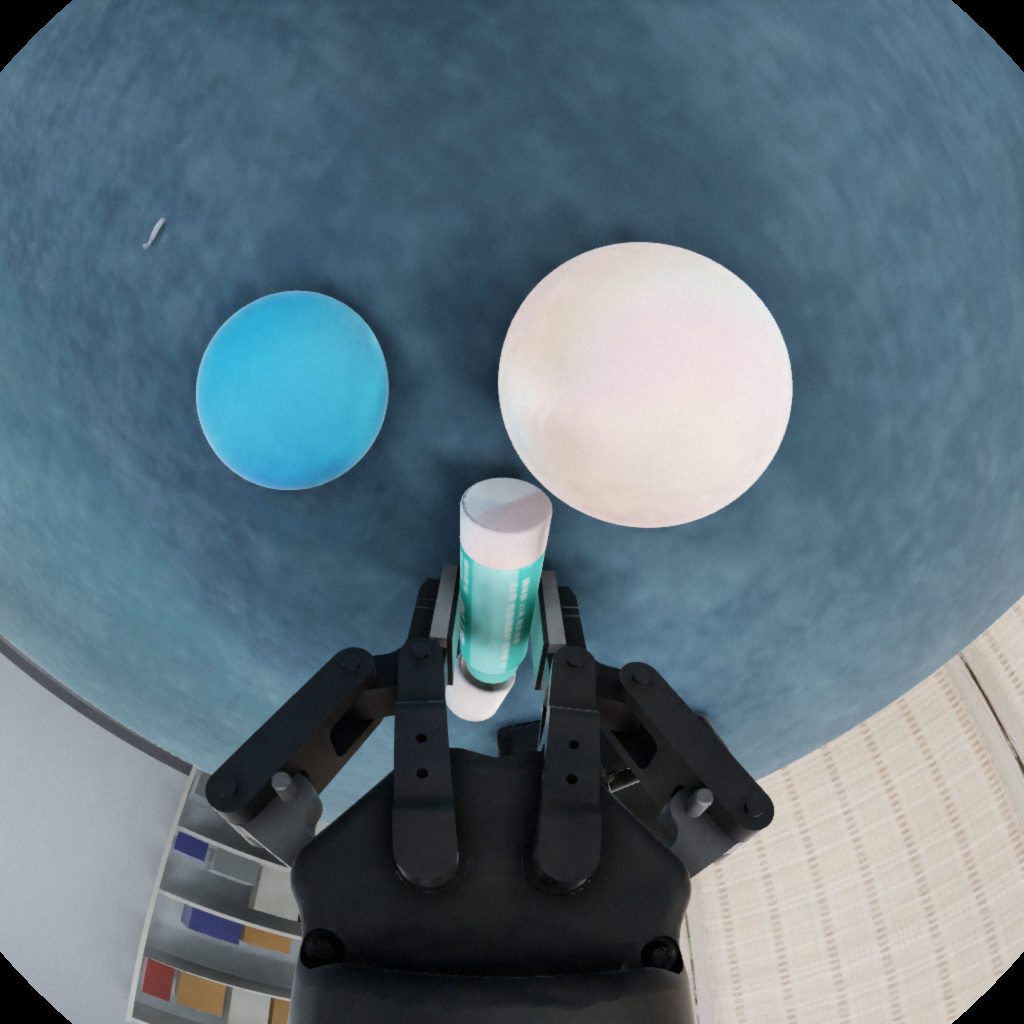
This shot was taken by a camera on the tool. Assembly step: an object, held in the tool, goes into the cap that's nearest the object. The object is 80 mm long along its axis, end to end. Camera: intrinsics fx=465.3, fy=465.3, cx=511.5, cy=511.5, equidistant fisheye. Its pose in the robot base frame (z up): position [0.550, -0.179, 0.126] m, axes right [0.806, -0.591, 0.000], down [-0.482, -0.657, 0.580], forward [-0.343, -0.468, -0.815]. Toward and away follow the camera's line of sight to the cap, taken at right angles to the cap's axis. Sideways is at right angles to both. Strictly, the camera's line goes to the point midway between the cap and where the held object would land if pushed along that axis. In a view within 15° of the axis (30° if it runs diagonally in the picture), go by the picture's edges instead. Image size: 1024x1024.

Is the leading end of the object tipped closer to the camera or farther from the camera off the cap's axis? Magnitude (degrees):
farther, 8°
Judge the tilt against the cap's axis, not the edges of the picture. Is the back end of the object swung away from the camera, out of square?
No
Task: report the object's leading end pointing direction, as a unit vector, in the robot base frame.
[-0.65, -0.75, -0.06]
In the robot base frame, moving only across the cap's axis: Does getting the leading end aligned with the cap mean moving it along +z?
no
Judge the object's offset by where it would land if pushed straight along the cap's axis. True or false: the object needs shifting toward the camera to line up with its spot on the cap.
False
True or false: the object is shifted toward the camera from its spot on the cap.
True
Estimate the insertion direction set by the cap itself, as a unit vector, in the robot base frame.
[-0.82, -0.57, 0.00]
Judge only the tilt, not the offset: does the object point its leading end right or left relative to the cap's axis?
right
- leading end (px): (492, 661)
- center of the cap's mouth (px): (486, 668)
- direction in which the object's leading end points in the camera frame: [-0.08, 0.78, 0.63]
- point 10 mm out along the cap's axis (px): (493, 654)
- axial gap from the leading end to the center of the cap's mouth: 8.6 mm
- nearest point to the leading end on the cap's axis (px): (492, 656)
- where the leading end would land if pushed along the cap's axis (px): (485, 672)
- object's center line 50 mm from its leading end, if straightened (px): (537, 574)
